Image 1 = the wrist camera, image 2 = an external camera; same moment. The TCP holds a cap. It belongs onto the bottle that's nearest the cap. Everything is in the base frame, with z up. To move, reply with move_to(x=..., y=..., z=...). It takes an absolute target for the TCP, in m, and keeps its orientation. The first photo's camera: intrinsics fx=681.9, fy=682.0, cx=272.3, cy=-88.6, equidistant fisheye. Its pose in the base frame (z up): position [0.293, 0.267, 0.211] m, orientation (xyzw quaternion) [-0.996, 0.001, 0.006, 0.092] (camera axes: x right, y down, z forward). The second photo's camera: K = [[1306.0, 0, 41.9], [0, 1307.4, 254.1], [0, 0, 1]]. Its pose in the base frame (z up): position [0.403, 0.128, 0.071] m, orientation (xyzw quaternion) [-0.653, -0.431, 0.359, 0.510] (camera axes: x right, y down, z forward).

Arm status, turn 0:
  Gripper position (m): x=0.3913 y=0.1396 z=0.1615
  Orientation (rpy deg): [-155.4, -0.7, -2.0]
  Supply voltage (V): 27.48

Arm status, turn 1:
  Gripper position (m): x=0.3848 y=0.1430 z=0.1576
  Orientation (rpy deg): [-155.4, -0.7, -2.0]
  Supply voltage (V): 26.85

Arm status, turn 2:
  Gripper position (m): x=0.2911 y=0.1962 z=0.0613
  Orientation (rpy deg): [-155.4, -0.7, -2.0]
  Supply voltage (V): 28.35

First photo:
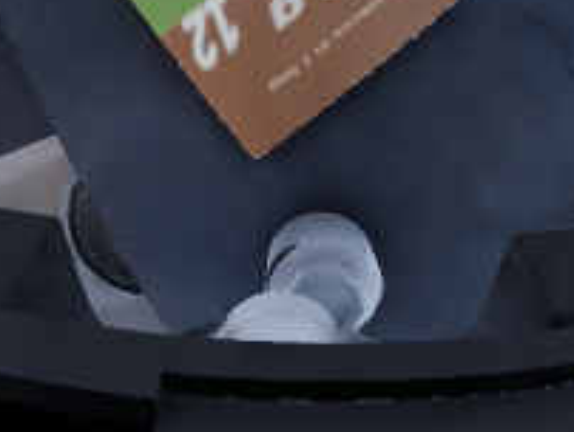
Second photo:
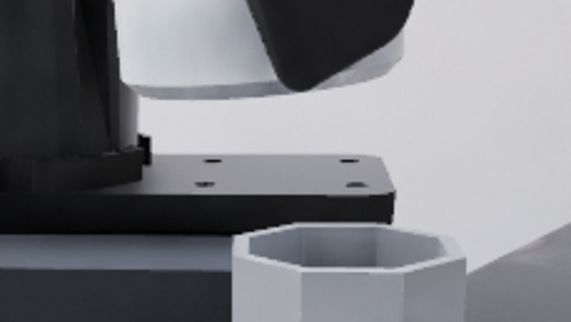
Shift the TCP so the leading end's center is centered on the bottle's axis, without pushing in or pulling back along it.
move_to(x=0.3029, y=0.1980, z=0.0613)
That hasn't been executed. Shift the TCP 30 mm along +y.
move_to(x=0.2911, y=0.2262, z=0.0613)
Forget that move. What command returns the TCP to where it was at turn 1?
move_to(x=0.3848, y=0.1430, z=0.1576)
